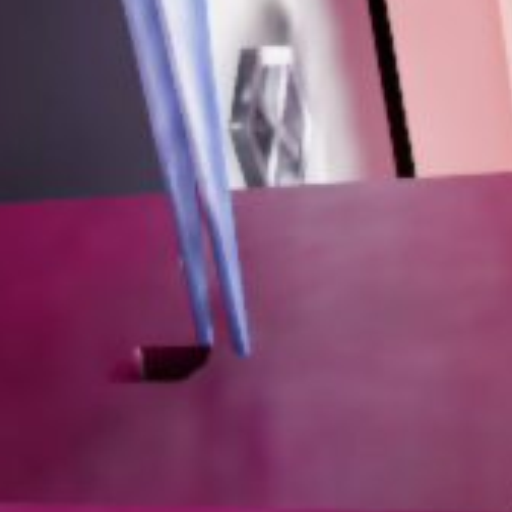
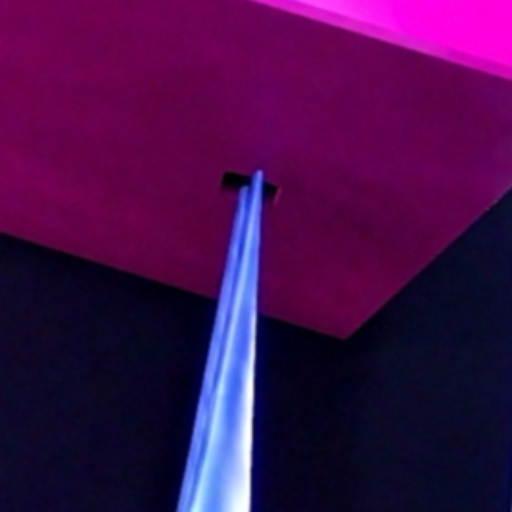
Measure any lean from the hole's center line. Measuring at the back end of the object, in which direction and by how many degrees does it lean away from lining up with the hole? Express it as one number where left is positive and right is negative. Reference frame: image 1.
-2.6°

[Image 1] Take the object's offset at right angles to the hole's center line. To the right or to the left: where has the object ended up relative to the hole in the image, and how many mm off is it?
To the right, 5.0 mm

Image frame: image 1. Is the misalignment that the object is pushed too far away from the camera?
No

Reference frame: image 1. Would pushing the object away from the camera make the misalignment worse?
No

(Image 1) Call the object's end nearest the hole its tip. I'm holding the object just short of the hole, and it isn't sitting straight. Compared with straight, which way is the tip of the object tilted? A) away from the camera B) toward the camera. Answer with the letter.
A

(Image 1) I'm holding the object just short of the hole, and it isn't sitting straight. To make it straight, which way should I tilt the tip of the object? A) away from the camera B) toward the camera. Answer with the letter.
B
